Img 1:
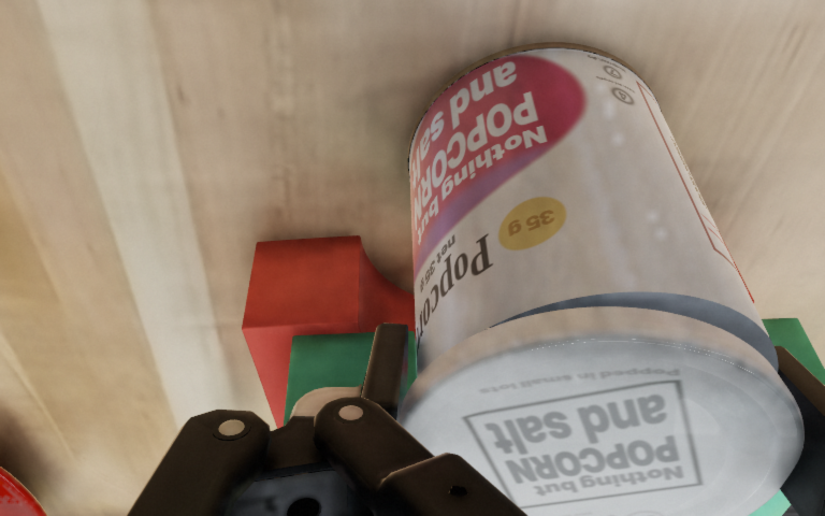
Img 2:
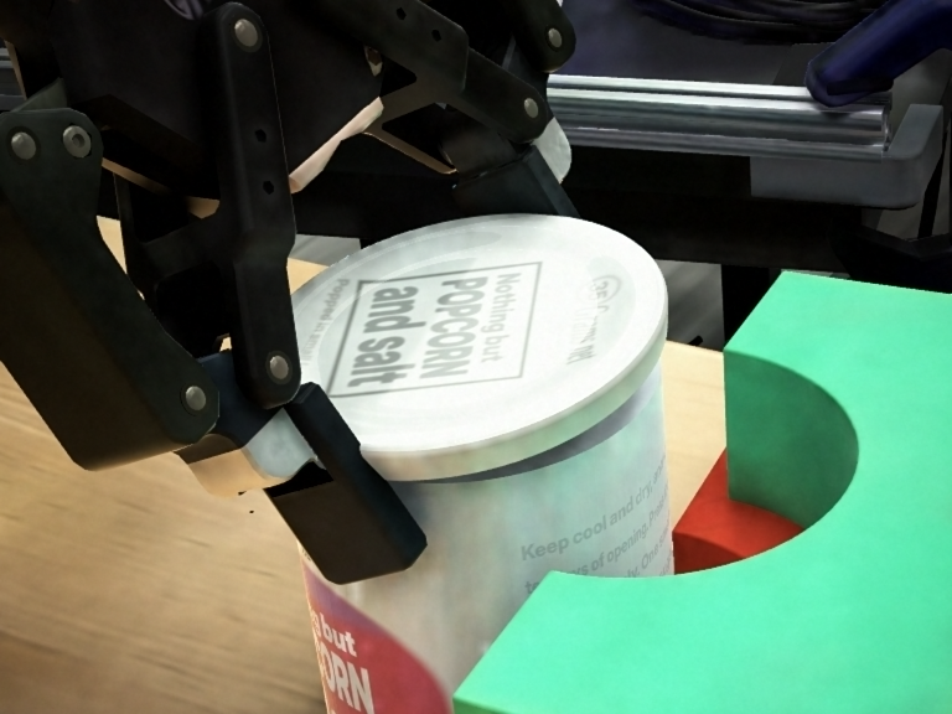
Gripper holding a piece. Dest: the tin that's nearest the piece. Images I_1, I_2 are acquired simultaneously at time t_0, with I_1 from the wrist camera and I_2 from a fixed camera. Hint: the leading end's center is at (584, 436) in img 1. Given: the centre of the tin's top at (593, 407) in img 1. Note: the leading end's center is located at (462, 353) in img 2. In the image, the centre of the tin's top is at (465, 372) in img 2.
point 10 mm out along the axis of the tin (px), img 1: (604, 450)
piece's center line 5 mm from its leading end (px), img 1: (587, 457)
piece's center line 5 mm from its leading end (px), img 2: (456, 331)
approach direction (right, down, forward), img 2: [0.10, 0.86, 0.50]
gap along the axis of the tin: 6.0 mm
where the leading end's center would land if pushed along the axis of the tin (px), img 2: (465, 380)
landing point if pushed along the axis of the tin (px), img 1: (579, 411)

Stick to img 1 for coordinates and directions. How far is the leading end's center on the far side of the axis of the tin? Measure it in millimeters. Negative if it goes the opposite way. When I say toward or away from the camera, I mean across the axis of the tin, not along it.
0.6

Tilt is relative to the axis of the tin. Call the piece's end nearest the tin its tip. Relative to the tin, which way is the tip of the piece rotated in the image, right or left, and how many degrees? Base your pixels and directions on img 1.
Right, 4 degrees

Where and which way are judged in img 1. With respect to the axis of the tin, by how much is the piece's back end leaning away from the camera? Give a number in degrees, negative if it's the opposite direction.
-5

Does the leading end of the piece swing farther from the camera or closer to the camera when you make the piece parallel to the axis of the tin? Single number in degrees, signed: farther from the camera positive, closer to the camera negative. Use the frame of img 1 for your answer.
-5
